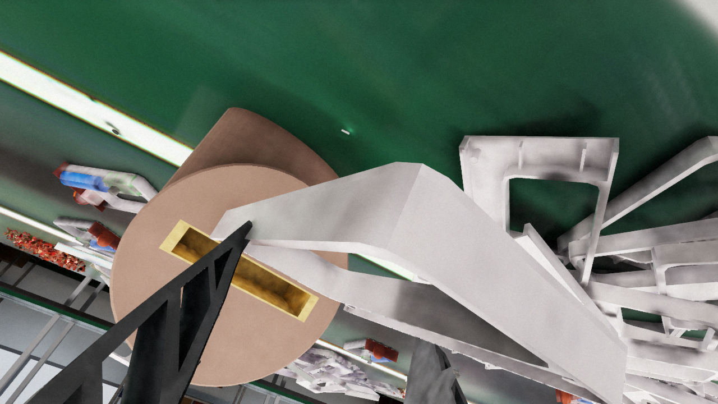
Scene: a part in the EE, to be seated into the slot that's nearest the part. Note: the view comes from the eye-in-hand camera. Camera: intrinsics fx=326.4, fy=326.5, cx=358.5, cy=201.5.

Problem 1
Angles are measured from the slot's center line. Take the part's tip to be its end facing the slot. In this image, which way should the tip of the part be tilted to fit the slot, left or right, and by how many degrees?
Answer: Right, 7 degrees

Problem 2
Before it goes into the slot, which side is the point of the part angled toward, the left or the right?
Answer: It's angled toward the left.

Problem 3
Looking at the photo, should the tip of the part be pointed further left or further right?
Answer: It should be pointed further right.

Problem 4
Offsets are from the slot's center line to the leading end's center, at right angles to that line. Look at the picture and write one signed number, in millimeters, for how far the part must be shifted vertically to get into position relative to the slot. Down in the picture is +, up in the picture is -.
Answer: +10.5 mm

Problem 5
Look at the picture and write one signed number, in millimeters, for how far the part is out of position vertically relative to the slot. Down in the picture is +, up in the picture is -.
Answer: -10.5 mm

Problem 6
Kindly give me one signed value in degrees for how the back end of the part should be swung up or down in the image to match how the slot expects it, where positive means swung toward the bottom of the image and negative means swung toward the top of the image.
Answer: +9°

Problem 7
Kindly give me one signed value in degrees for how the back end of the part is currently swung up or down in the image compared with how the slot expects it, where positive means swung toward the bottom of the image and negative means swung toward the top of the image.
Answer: -9°

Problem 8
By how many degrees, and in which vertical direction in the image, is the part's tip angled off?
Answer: 9° down

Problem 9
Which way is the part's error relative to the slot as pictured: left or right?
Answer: Right

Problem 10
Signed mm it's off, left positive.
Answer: -12.1 mm
